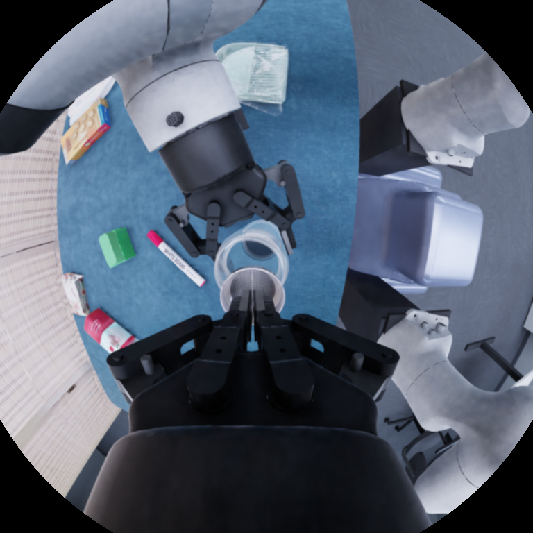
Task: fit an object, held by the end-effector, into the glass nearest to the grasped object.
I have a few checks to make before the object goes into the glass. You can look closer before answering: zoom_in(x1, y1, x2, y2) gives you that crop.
zoom_in(180, 200, 330, 350)
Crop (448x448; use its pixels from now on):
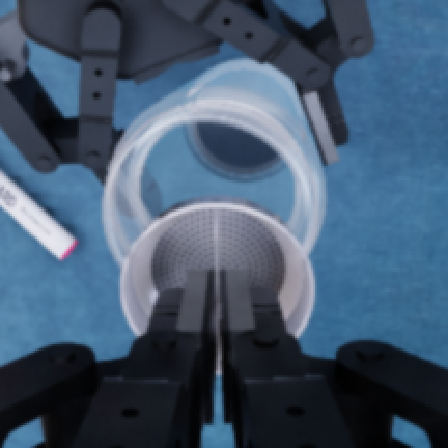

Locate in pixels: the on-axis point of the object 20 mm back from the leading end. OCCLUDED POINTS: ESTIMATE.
(216, 305)

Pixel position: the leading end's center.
(218, 270)

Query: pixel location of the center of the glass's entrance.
(206, 219)

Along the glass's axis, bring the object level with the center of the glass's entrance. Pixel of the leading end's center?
(220, 262)

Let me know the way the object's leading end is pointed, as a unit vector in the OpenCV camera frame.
[-0.04, -0.34, 0.94]

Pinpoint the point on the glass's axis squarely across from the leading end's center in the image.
(204, 225)

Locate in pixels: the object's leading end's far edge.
(198, 331)

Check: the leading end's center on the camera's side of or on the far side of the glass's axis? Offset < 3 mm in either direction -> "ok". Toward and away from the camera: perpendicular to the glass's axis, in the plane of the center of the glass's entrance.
far side

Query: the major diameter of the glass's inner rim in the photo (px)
195

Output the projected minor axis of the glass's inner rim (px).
183

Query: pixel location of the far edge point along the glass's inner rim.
(180, 304)

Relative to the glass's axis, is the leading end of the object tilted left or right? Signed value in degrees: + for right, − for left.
-6

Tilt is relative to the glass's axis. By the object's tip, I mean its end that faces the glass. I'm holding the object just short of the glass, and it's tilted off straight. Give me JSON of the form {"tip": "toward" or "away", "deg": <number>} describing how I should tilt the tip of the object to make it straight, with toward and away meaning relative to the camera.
{"tip": "away", "deg": 2}

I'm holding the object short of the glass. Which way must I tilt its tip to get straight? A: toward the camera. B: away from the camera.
B
